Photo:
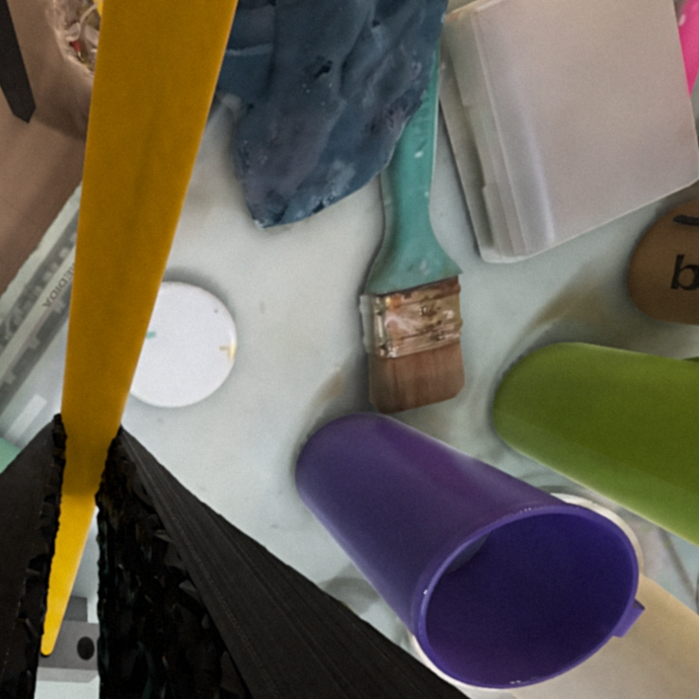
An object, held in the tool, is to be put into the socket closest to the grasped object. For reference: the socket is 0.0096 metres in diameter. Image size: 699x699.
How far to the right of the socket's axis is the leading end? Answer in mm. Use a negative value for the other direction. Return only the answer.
-0.4
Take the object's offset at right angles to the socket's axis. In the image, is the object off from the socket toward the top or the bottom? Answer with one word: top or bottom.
bottom
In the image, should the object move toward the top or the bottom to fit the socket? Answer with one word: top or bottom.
top
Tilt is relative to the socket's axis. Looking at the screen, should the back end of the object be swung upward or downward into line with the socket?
downward
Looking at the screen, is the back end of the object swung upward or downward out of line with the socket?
upward
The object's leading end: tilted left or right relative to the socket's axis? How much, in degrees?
Right, 5 degrees
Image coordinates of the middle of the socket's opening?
(44, 645)
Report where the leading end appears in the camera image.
(46, 646)
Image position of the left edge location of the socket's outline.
(35, 645)
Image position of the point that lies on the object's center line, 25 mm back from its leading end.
(50, 630)
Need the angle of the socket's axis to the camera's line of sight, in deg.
13 degrees
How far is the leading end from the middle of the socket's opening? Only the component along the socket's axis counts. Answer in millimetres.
Unclear from nearly end-on: roughly 0 to 22 mm. A side view would help.
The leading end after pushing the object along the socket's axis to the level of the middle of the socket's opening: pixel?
(43, 652)
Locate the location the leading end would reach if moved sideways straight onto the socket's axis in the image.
(48, 639)
